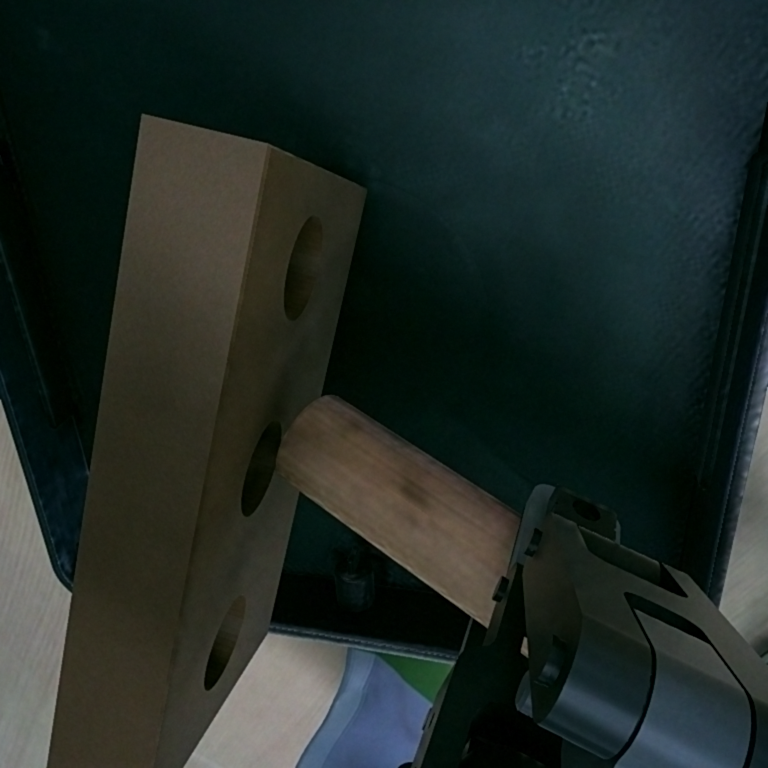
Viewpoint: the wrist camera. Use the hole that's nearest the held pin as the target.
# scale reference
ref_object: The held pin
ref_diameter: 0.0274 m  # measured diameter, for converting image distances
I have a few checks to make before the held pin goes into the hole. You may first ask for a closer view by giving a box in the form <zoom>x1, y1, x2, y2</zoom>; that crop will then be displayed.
<zoom>140, 280, 570, 710</zoom>
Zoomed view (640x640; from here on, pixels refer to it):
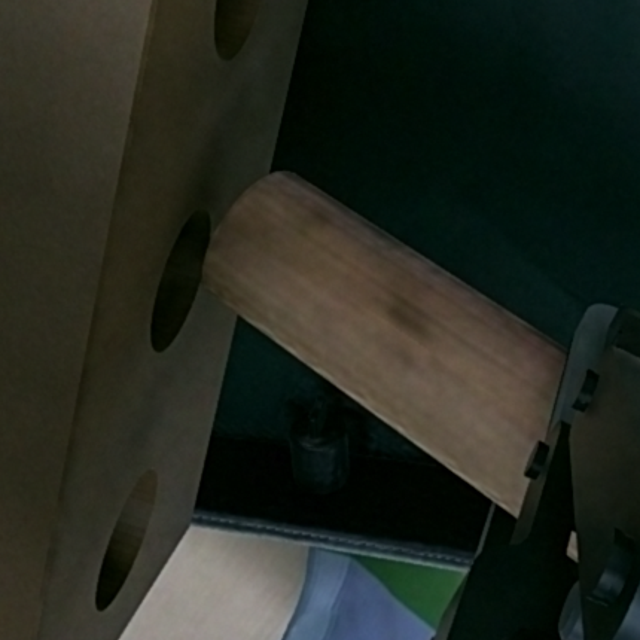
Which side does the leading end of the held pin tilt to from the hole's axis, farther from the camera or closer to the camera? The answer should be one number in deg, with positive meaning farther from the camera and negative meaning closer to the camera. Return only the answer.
12.8
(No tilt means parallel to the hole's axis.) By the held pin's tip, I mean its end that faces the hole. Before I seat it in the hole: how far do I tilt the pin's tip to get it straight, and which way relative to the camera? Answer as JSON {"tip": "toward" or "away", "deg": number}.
{"tip": "toward", "deg": 12.8}
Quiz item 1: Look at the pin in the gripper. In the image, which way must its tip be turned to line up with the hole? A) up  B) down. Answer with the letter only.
B
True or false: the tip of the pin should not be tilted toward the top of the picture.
True
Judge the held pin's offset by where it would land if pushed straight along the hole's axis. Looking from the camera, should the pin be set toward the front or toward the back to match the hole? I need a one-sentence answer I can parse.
It should be set toward the back.
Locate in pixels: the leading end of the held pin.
[249, 230]
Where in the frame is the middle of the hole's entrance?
[182, 279]
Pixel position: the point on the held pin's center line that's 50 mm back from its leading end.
[468, 381]
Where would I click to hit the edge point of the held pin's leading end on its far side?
[273, 244]
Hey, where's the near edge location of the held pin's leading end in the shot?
[221, 214]
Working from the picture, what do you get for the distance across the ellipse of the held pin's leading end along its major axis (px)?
146 px
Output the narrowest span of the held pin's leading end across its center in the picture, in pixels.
60 px
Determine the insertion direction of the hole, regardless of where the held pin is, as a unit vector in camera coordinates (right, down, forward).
[-0.96, -0.27, 0.12]
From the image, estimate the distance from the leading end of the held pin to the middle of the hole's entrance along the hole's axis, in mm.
11.6 mm
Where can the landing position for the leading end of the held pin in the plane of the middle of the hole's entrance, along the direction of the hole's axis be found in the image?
[192, 214]
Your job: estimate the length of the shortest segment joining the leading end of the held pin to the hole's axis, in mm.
14.7 mm
